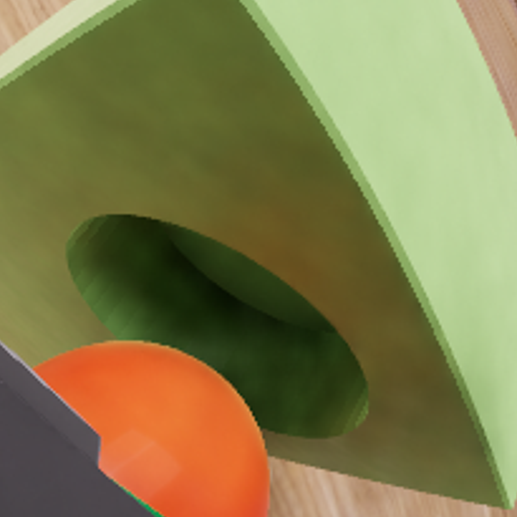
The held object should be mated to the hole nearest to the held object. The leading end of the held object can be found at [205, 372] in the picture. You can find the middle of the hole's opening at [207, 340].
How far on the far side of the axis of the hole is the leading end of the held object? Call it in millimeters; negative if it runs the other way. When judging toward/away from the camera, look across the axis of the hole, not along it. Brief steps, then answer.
Leading end at [205, 372], hole at [207, 340]
Gap along the axis ≈ 1.0 mm
Pushed straight in, it lands at [207, 368]
Its miss has a component of 23.0 px to the far side
Scale that way ≈ 2.02 px/mm
Offset = 23.0 / 2.02 = 11.4 mm
Answer: 11.4
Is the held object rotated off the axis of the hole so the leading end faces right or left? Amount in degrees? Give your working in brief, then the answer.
Leading end at [205, 372]
20 mm back along its center line: [145, 454]
If it were straight, that would be at [150, 455]
The difference has a component of 4.2 px left
At about 5.26 px/mm, that's 4.2 / 5.26 = 0.8 mm
Its back end leans asin(0.8 / 20) = 2° that way, so its leading end points right
Answer: 2° right
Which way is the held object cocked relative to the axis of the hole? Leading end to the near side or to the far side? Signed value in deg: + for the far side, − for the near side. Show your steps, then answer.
If it were straight, the held object would be seen about 69° from end-on
It's seen about 73° from end-on
Its back end leans 73 - 69 = 4° to the far side, so its leading end points to the near side
Answer: -4
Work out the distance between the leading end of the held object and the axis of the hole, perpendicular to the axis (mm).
11.7
